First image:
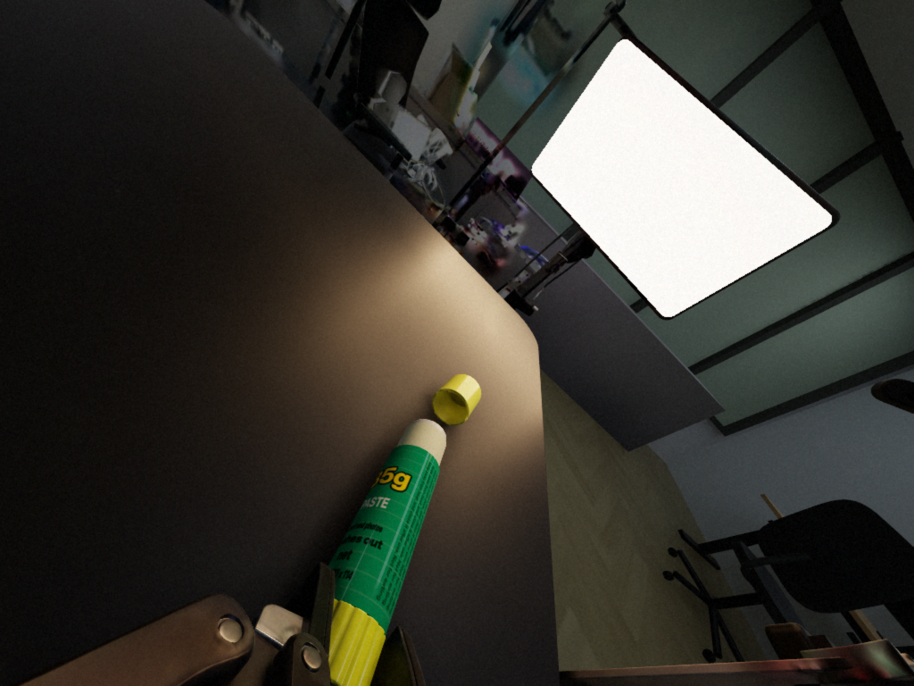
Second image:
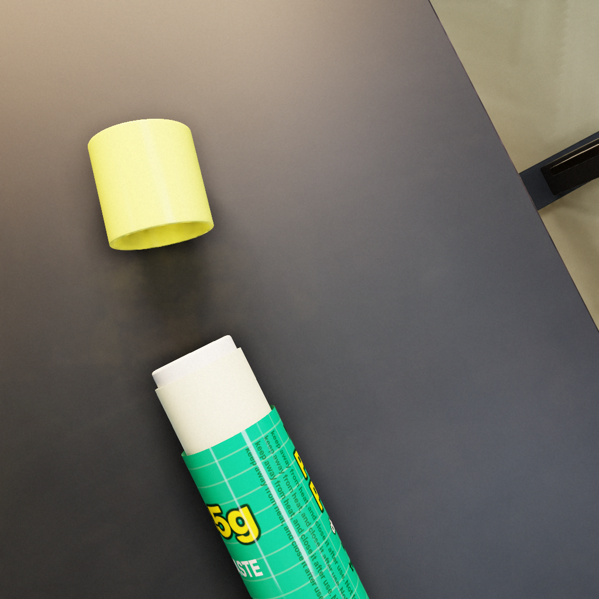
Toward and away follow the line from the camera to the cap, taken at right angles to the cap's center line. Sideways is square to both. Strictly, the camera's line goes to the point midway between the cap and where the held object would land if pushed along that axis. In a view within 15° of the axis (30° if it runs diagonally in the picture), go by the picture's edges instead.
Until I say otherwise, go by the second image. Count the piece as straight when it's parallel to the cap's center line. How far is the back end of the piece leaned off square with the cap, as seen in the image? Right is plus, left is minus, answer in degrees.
13°
